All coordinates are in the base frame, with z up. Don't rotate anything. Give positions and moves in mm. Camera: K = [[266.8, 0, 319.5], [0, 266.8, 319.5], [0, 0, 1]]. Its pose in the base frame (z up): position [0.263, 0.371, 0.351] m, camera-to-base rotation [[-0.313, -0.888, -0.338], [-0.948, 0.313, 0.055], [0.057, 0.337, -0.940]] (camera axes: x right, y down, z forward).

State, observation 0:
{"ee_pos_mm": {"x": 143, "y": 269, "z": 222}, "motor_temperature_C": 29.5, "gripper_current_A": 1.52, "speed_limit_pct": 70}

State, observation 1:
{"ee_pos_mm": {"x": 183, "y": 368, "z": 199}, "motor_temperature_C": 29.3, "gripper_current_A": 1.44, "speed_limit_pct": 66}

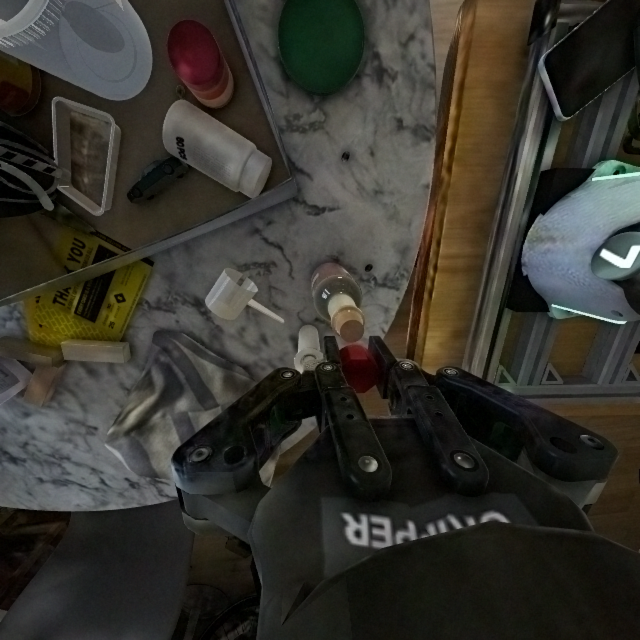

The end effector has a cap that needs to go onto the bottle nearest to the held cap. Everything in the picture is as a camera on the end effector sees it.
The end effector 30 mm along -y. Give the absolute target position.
{"x": 183, "y": 338, "z": 199}
